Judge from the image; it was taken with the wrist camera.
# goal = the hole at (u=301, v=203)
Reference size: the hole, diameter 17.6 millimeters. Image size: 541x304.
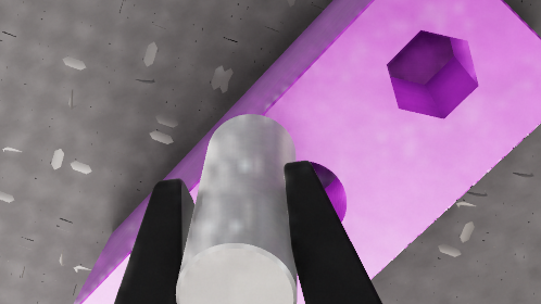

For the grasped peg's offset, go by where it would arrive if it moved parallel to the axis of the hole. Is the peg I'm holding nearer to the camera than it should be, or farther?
It's nearer than it should be.

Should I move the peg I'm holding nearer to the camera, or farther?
I should move it farther.

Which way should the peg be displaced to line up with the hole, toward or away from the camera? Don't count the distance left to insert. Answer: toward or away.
away

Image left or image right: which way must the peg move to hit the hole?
Image right

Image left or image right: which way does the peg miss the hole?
Image left

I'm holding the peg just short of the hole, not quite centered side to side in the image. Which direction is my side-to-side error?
Leftward.

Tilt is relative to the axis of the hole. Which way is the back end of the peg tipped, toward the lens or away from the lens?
Away from the lens

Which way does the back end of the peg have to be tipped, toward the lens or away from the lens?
Toward the lens

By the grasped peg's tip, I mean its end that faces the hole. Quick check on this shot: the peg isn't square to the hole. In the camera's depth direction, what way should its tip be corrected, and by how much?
Away from the camera, 5°
